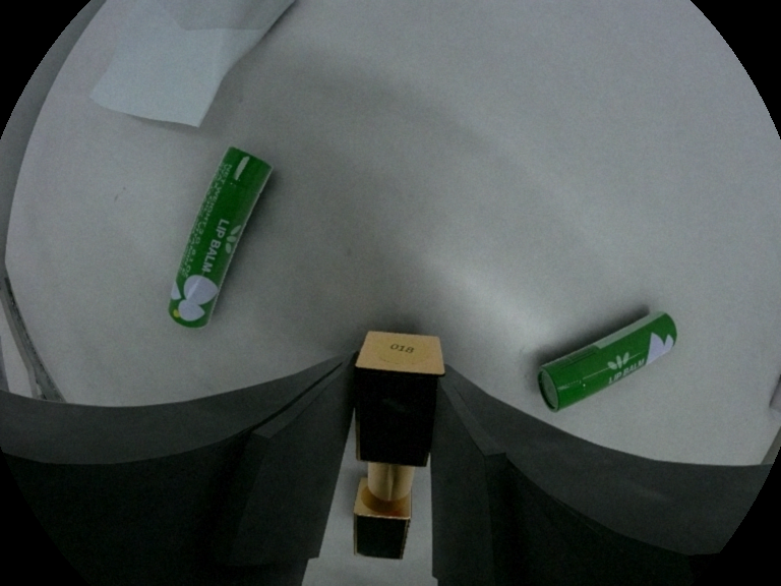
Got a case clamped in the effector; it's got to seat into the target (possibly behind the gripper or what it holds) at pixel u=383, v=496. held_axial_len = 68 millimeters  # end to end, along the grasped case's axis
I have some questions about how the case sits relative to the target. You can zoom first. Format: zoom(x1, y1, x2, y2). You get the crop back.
zoom(250, 270, 490, 510)
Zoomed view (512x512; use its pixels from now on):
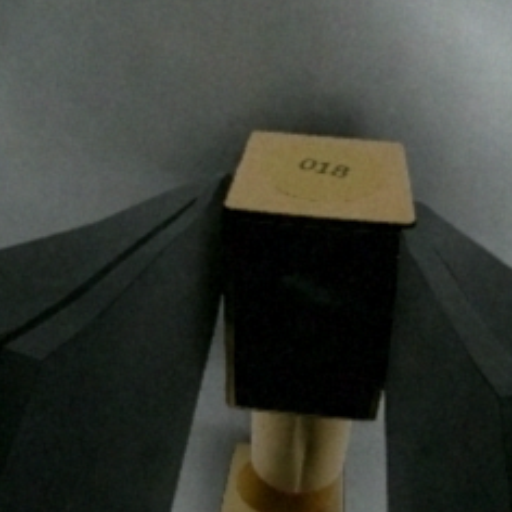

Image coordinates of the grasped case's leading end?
(296, 471)

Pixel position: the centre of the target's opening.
(285, 483)

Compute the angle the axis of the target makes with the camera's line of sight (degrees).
42

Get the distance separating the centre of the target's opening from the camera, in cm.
13.2 cm

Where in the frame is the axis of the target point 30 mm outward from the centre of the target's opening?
(294, 371)

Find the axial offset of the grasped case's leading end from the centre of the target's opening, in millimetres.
5

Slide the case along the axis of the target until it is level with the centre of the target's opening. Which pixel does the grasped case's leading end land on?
(294, 486)

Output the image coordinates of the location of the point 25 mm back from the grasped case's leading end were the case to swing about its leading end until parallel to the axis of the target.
(305, 375)

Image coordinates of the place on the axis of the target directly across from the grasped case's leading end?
(286, 469)

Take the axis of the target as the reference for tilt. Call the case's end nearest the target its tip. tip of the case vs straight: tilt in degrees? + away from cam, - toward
+9°

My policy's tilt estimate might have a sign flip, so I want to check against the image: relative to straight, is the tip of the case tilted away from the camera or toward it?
The tip is tilted away from the camera.

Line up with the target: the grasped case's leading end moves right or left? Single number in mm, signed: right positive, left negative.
-2

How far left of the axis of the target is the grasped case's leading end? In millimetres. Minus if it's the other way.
-2

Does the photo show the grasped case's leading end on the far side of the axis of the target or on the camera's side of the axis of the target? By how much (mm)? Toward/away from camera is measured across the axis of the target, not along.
0 mm

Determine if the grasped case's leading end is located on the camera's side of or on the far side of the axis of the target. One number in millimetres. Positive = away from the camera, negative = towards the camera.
0
